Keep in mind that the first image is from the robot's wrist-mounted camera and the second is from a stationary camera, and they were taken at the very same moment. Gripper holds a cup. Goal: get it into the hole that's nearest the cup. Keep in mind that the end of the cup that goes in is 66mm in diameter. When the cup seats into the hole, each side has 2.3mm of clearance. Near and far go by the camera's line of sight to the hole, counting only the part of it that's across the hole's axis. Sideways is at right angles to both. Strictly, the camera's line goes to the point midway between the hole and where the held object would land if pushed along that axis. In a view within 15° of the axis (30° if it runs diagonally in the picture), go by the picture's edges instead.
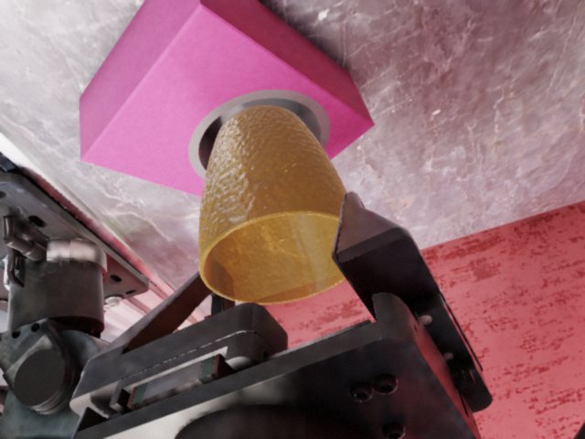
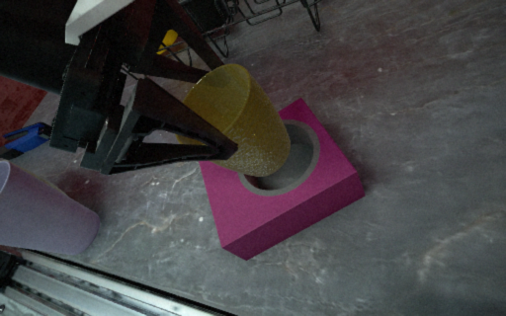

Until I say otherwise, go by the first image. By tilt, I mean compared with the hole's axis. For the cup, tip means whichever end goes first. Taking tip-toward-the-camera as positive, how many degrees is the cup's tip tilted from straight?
-7 degrees
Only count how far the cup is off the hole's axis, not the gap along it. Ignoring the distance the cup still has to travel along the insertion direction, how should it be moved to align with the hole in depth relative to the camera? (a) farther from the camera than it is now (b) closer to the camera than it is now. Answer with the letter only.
a
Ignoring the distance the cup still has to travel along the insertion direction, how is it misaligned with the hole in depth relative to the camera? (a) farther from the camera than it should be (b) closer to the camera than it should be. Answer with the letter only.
b
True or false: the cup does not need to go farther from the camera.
False
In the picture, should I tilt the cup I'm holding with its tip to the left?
Yes
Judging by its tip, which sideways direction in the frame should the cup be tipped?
Left
